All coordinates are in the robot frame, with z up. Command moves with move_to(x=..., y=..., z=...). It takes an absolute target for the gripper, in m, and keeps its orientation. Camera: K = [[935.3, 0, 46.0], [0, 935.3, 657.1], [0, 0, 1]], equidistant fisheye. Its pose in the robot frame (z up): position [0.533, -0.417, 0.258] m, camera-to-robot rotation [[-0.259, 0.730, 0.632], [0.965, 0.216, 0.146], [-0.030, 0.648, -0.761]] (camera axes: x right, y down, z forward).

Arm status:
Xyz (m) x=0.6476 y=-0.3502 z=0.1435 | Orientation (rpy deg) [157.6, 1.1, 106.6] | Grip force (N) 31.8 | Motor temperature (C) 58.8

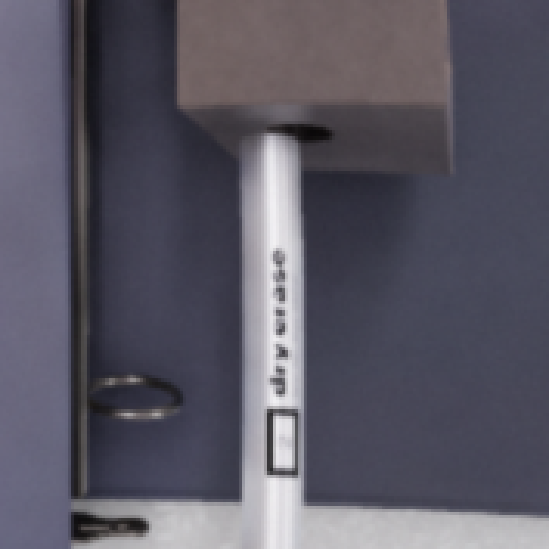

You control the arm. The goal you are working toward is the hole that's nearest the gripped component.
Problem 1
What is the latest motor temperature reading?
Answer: 58.8 C
